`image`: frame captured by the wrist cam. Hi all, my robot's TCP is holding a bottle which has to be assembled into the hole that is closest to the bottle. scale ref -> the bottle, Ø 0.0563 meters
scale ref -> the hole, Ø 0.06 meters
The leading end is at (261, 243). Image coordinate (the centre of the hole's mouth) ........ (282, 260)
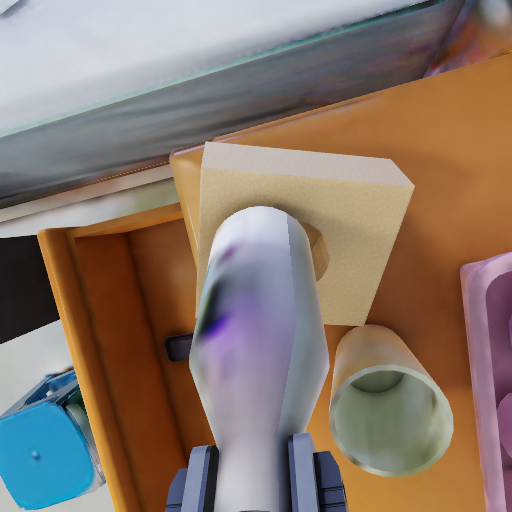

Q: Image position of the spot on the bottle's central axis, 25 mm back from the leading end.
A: (260, 268)

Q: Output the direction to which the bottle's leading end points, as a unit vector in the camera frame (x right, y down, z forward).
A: [0.02, -0.57, 0.82]

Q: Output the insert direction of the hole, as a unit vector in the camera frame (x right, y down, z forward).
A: [-0.05, -0.57, 0.82]

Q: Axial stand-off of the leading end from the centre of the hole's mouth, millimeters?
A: 5.2 mm

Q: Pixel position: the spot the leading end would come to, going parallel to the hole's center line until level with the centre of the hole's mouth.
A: (260, 239)

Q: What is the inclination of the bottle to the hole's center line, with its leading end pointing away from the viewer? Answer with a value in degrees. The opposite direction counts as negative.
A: 1

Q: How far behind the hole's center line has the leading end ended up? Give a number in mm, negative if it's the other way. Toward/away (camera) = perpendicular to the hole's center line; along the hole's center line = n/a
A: -17.9

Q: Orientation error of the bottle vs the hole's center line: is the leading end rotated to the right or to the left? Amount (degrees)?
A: Right, 4°

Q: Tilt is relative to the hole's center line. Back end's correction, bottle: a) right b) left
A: a
